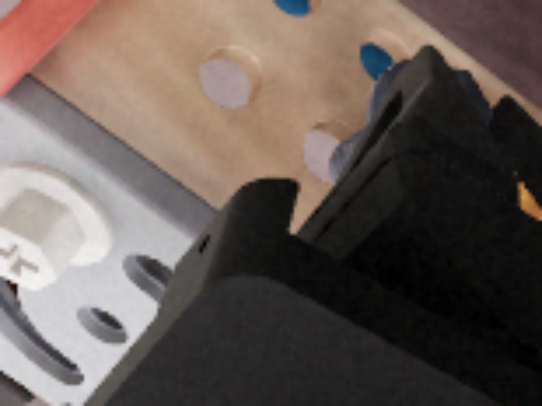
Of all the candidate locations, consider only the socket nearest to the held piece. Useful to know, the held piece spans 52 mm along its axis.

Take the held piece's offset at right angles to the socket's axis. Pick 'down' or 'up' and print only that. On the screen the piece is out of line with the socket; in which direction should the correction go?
up

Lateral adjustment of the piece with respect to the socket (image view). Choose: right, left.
Left

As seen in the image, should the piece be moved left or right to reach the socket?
Left
